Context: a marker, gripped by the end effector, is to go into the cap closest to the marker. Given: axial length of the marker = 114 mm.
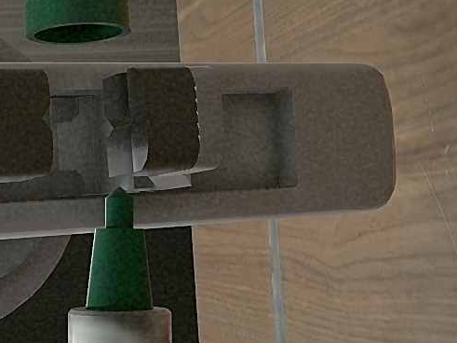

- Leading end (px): [119, 185]
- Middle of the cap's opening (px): [78, 33]
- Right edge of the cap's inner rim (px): [123, 31]
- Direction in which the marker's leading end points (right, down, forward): [0.00, -1.00, 0.06]
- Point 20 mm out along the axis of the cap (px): [86, 153]
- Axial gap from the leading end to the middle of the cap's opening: 26 mm
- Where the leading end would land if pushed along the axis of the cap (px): [109, 29]

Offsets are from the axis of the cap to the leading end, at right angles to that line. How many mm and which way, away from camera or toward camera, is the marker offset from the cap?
2 mm toward the camera.

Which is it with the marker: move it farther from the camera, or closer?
Move it farther from the camera, 2 mm.

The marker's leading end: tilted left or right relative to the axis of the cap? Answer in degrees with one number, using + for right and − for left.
4

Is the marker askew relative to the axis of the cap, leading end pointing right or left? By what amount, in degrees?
4° right
